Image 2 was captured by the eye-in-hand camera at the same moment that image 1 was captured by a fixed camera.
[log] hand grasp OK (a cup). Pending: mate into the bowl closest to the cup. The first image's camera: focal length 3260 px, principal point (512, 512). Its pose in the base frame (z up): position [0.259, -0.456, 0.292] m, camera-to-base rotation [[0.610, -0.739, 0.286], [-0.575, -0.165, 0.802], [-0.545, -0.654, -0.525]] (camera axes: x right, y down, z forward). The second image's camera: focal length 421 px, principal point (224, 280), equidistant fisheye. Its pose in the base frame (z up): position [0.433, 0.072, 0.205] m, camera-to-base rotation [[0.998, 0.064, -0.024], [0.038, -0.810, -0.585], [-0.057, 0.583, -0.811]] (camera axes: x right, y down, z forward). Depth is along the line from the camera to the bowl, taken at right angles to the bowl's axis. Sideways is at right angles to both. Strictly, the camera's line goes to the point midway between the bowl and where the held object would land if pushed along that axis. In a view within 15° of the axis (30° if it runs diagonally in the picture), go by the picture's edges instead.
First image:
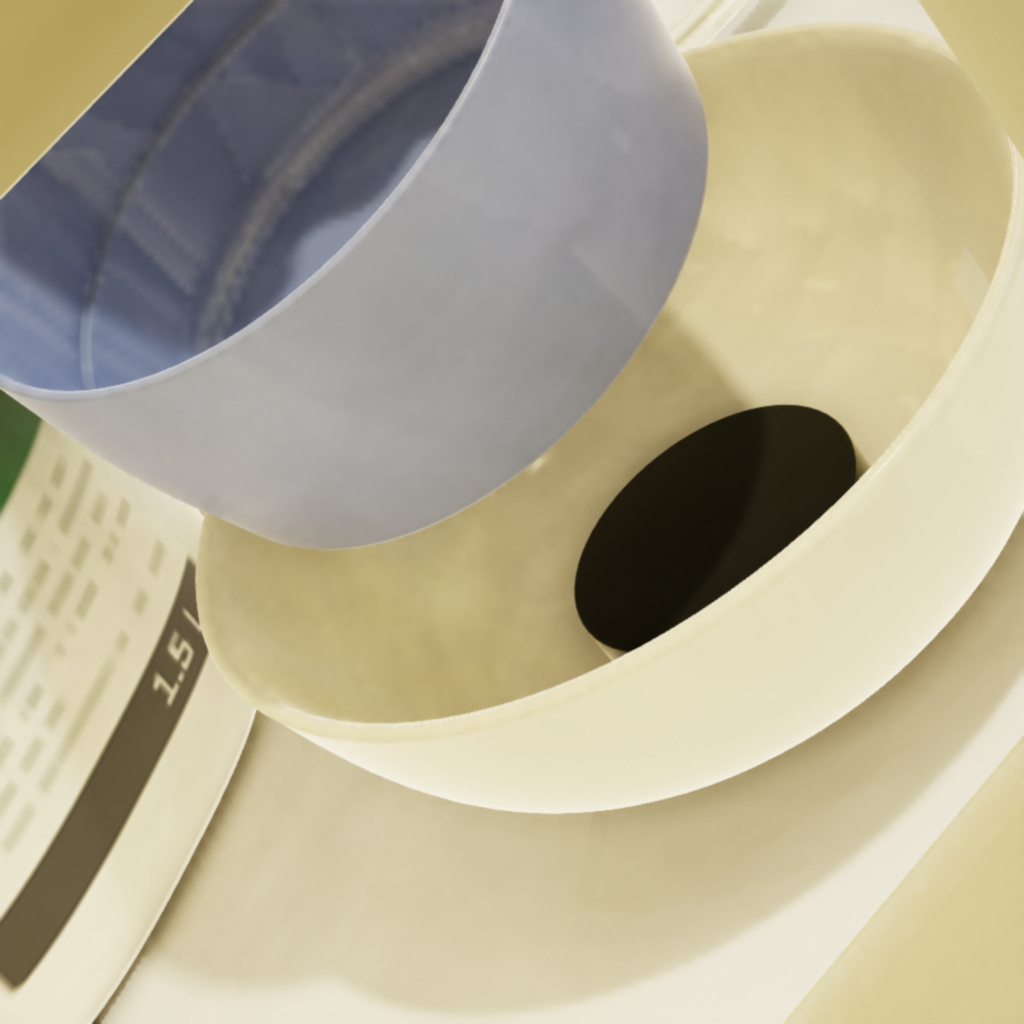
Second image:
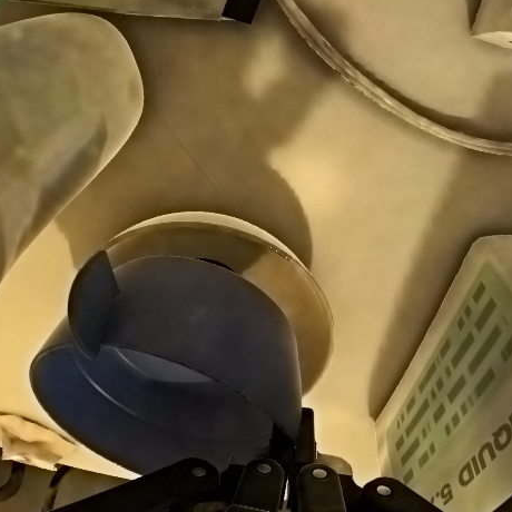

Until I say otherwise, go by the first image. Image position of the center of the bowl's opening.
(589, 360)

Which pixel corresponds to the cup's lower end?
(446, 277)

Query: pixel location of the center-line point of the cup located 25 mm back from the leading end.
(343, 181)

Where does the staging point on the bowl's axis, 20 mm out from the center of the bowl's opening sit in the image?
(513, 265)

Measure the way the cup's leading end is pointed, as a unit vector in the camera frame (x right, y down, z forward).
[0.58, 0.50, 0.64]

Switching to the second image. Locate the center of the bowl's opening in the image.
(197, 346)

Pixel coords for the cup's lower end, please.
(192, 336)

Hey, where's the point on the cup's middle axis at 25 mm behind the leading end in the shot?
(175, 380)

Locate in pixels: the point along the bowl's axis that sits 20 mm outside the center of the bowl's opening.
(193, 375)

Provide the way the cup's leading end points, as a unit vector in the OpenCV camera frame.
[0.23, -0.64, 0.73]

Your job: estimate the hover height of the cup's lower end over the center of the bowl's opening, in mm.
15.0

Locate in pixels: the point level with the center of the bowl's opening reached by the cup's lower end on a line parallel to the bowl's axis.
(195, 314)

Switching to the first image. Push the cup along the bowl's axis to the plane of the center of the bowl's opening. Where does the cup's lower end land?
(502, 346)

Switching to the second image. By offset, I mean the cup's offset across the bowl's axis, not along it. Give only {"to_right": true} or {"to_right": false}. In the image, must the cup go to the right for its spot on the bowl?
{"to_right": true}

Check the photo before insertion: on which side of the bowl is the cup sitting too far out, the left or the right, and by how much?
The left, 3.3 mm

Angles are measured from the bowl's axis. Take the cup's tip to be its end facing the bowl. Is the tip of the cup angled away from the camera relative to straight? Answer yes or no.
no

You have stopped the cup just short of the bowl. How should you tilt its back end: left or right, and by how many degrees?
Right, 9°

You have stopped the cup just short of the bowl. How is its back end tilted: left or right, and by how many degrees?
Left, 9°

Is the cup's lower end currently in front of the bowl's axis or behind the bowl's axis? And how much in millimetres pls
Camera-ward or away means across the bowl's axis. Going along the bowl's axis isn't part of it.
20.8 mm in front

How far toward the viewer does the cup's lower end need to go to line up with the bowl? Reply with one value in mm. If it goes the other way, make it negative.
-20.8
